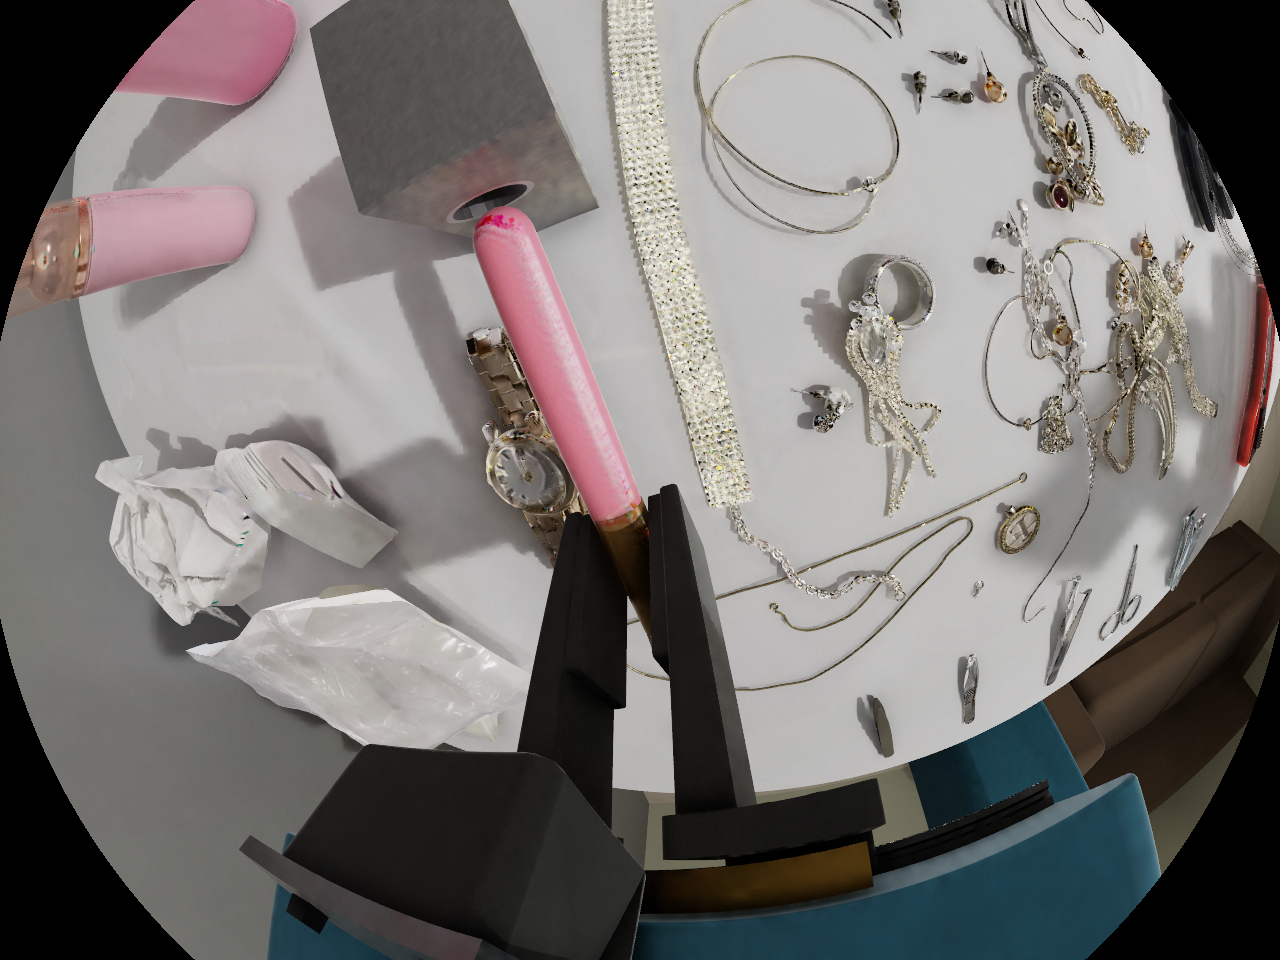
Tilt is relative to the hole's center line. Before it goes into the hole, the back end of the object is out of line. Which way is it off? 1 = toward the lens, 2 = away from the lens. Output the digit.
1
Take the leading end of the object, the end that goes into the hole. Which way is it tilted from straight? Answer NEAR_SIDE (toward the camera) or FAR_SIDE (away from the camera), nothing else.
FAR_SIDE
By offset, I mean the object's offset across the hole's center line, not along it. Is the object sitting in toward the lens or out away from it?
out
